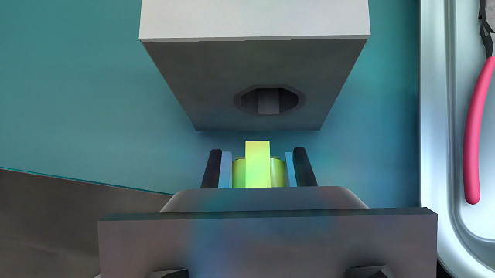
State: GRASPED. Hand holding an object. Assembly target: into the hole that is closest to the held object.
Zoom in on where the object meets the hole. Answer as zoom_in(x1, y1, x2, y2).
zoom_in(150, 20, 360, 230)
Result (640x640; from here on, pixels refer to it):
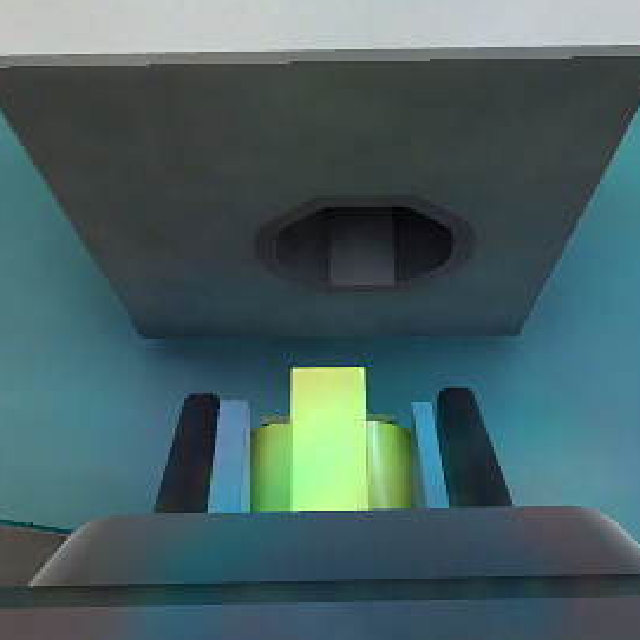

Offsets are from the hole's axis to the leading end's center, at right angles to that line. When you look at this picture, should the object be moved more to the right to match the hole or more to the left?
right

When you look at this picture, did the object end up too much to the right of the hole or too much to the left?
left

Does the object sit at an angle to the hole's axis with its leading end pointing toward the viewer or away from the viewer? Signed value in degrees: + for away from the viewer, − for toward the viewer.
+10

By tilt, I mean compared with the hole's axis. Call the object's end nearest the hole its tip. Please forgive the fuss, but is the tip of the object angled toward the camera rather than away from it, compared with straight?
No

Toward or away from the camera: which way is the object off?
Toward the camera

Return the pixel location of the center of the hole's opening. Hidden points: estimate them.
(363, 249)

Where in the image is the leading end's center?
(329, 410)

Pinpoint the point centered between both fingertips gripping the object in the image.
(330, 476)

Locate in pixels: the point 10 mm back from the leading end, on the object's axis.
(330, 492)

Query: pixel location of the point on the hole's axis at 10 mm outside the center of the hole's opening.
(364, 325)

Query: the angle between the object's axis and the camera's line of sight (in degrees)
68 deg

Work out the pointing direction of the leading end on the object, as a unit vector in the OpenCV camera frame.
[0.00, -0.91, 0.42]

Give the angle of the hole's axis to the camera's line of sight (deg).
70 deg

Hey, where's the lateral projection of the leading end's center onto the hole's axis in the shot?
(365, 420)

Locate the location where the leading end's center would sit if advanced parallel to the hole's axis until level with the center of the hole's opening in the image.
(328, 232)

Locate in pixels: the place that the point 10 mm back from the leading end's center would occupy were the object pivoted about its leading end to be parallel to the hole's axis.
(329, 495)
